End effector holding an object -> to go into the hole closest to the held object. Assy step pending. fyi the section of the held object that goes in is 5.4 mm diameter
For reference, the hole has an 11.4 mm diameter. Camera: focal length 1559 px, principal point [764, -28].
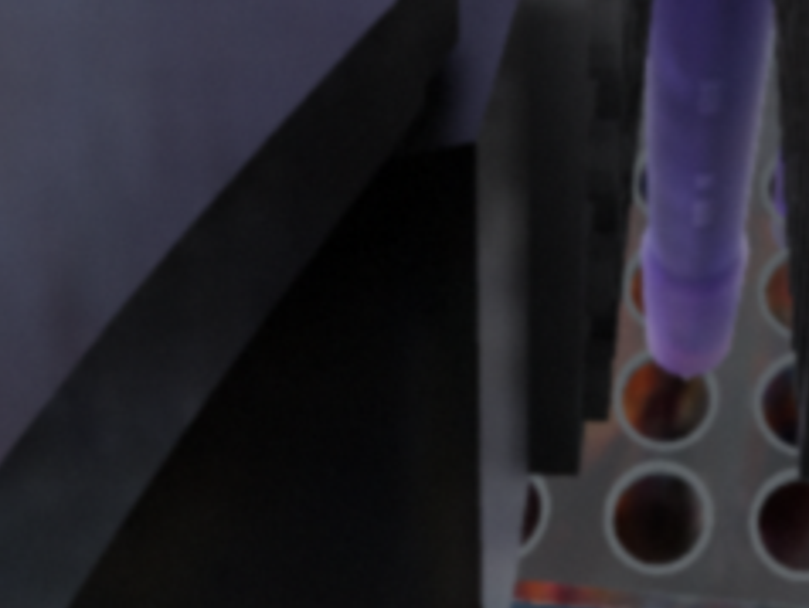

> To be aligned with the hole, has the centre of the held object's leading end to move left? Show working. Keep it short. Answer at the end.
Lower end at [686, 373], hole at [666, 396]
Gap along the axis ≈ 3.1 mm
Pushed straight in, it lands at [686, 379]
Its miss has a component of 19.5 px right
Scale that way ≈ 7.65 px/mm
Offset = 19.5 / 7.65 = 2.5 mm
Final answer: yes
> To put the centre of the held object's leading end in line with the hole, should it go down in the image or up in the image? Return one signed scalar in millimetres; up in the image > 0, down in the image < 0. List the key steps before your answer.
Lower end at [686, 373], hole at [666, 396]
Gap along the axis ≈ 3.1 mm
Pushed straight in, it lands at [686, 379]
Its miss has a component of 17.3 px up in the image
Scale that way ≈ 7.67 px/mm
Offset = 17.3 / 7.67 = 2.3 mm
Final answer: -2.3
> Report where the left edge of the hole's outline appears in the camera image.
[621, 396]
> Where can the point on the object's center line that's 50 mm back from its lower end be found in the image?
[696, 228]
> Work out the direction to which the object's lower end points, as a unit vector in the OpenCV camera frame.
[-0.06, 0.52, 0.85]
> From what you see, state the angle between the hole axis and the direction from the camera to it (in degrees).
14°
